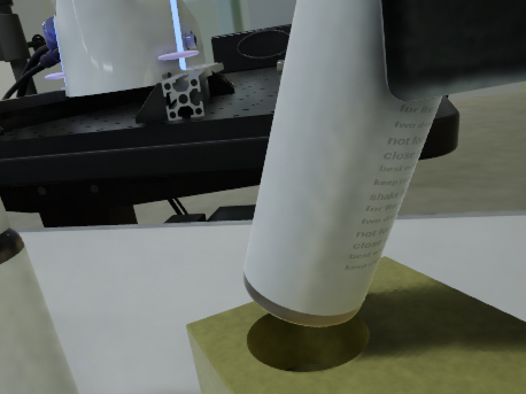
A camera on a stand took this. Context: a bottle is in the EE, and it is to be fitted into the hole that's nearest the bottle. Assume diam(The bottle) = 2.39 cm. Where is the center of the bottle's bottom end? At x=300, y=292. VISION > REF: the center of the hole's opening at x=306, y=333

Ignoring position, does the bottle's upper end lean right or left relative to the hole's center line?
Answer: Right
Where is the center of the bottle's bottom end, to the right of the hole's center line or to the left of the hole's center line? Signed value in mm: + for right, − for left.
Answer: 0
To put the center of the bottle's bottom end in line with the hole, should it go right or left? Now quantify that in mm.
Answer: 0 mm
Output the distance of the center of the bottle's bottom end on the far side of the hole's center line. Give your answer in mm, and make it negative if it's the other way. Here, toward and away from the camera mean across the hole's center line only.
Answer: 0
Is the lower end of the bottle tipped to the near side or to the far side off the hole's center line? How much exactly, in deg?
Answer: Far side, 6°
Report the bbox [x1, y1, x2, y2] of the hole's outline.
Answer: [246, 303, 369, 371]
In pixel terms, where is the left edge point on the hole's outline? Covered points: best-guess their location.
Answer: x=246, y=338
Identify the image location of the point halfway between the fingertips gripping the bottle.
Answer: x=380, y=3
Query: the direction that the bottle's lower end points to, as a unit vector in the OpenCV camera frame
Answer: [-0.16, 0.83, 0.53]
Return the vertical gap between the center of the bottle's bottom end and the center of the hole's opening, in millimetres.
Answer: 10 mm
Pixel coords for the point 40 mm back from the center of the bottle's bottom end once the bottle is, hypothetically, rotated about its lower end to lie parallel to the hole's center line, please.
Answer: x=278, y=75
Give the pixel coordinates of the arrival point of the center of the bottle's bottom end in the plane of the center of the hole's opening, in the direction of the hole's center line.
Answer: x=304, y=332
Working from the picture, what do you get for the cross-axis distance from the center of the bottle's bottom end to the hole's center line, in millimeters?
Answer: 1 mm
